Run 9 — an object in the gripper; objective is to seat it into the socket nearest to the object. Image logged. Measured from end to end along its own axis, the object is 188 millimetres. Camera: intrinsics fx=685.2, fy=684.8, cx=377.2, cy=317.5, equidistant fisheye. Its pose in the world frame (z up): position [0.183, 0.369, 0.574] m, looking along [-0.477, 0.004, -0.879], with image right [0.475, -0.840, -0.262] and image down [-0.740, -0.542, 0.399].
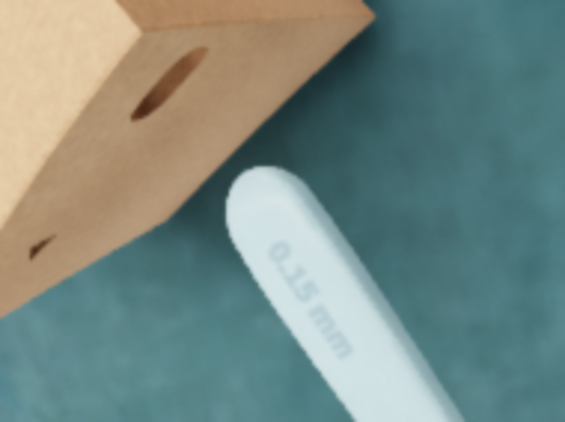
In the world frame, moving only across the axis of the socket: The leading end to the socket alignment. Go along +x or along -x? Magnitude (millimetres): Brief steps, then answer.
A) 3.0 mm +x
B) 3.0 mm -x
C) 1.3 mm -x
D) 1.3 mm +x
Move right ≈ -0.1 mm, along [0.83, -0.29, -0.47]
Move farther from the camera ≈ -7.1 mm, along [-0.44, 0.16, -0.88]
x: -0.1 × 0.83 + -7.1 × -0.44 = 3.0 mm
Answer: A

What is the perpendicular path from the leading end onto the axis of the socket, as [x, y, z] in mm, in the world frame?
[3.0, -1.1, 6.4]

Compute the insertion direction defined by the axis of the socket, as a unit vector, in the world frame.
[0.33, 0.94, 0.00]

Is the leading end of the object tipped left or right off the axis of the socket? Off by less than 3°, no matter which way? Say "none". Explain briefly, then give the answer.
Leading end at (243, 173)
30 mm back along its center line: (350, 337)
If it were straight, that would be at (369, 322)
The difference has a component of 23.6 px left
At about 6.49 px/mm, that's 23.6 / 6.49 = 3.6 mm
Its rear end leans asin(3.6 / 30) = 7° that way, so its leading end points right
Answer: Right

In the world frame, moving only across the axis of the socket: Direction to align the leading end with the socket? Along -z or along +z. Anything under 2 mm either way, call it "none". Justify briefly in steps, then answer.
Move right ≈ -0.1 mm, along [0.83, -0.29, -0.47]
Move farther from the camera ≈ -7.1 mm, along [-0.44, 0.16, -0.88]
z: -0.1 × -0.47 + -7.1 × -0.88 = 6.3 mm
Answer: +z

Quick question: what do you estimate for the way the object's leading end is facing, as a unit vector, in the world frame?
[0.43, 0.90, -0.06]

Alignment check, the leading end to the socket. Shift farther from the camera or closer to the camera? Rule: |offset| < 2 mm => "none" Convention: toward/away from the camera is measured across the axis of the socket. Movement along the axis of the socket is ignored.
Closer
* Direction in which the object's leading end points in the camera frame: [-0.54, -0.83, -0.15]
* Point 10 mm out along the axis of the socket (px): (210, 135)
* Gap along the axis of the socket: 16.4 mm
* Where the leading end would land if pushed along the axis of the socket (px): (177, 94)
